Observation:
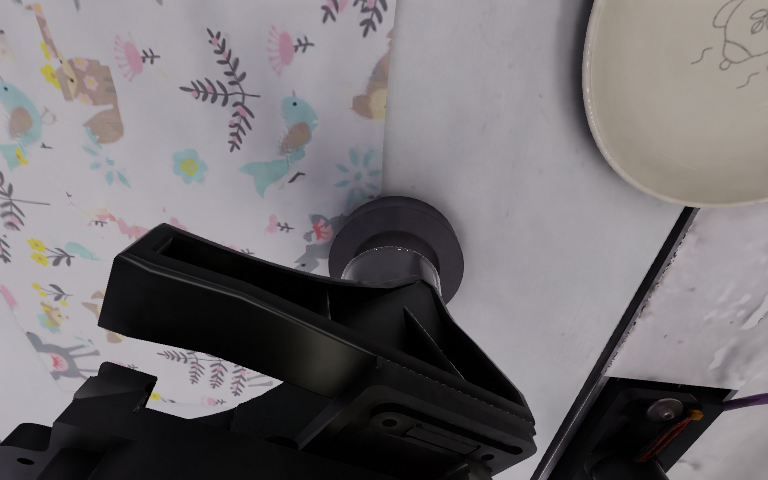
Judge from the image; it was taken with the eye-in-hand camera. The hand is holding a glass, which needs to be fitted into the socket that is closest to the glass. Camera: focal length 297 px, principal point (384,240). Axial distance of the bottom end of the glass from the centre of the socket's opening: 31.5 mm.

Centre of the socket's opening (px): (395,270)
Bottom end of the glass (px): (390,286)
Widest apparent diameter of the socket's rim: 88 px
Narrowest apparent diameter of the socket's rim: 75 px
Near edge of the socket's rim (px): (397,230)
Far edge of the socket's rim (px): (393,306)
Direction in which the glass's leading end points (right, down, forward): [0.02, -0.54, 0.84]
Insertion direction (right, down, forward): [0.06, -0.43, 0.90]
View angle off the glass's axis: 42°
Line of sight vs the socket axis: 32°
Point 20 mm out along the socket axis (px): (394,286)
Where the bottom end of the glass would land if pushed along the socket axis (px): (391,261)
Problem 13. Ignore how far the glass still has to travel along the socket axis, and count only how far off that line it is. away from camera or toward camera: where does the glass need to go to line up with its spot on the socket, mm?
away from camera, 7.5 mm
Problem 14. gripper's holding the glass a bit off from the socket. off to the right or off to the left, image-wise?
to the left
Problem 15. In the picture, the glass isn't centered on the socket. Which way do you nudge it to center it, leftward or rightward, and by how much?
Rightward, 3.0 mm
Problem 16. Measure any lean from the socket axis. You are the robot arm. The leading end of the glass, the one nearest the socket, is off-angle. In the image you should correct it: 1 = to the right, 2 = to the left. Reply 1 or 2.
1
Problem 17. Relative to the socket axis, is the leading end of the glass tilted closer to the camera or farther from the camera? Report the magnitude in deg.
Closer, 7°
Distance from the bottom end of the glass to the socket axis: 8.1 mm
